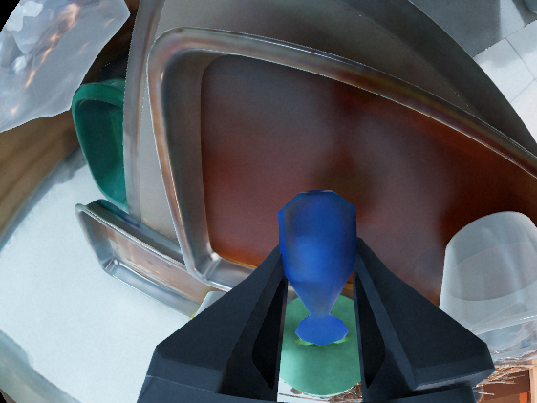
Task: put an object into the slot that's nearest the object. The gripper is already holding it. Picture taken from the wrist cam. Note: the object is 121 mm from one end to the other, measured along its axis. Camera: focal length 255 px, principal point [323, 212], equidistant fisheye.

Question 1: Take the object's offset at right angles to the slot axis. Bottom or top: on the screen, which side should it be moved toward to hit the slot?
top
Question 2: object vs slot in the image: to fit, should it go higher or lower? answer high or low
high
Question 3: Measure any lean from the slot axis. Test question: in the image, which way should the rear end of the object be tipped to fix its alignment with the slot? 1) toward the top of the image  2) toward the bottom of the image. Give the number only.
2
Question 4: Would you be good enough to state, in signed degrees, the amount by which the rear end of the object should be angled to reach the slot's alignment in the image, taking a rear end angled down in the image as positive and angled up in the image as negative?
+9°
